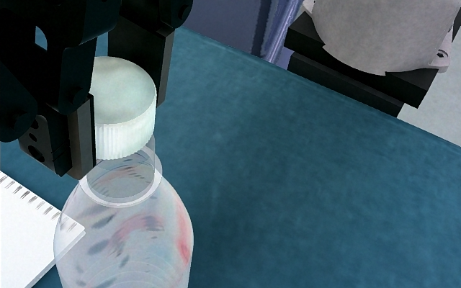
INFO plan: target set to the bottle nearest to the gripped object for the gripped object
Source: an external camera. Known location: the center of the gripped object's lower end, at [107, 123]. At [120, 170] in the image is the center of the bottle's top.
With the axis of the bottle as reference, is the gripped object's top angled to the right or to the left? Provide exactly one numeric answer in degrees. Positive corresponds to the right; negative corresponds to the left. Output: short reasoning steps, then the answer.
Leading end at [107, 123]
10 mm back along its center line: [107, 103]
If it were straight, that would be at [105, 102]
The difference has a component of 1.6 px to the right
At about 3.04 px/mm, that's 1.6 / 3.04 = 0.5 mm
Its top leans asin(0.5 / 10) = 3° that way, so its leading end points to the left
So: +3
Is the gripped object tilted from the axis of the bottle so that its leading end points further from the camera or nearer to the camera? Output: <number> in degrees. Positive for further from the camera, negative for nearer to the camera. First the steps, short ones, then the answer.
If it were straight, the gripped object would be seen about 43° from end-on
It's seen about 41° from end-on
Its top leans 43 - 41 = 2° nearer to the camera, so its leading end points further from the camera
So: +2
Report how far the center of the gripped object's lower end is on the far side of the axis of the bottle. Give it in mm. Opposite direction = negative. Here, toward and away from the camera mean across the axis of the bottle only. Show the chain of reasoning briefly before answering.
Leading end at [107, 123], bottle at [120, 170]
Gap along the axis ≈ 24.0 mm
Pushed straight on, it lands at [111, 165]
Its miss has a component of 5.9 px further from the camera
Scale that way ≈ 2.02 px/mm
Offset = 5.9 / 2.02 = 2.9 mm
So: +2.9
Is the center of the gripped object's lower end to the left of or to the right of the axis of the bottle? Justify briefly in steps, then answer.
Leading end at [107, 123], bottle at [120, 170]
Gap along the axis ≈ 24.0 mm
Pushed straight on, it lands at [111, 165]
Its miss has a component of 9.1 px to the left
Scale that way ≈ 2.64 px/mm
Offset = 9.1 / 2.64 = 3.4 mm
So: Left
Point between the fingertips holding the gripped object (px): [101, 115]
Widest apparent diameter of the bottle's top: 84 px
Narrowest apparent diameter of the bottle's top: 65 px
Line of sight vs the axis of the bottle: 38°
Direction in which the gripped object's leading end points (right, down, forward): [-0.19, 0.62, 0.76]
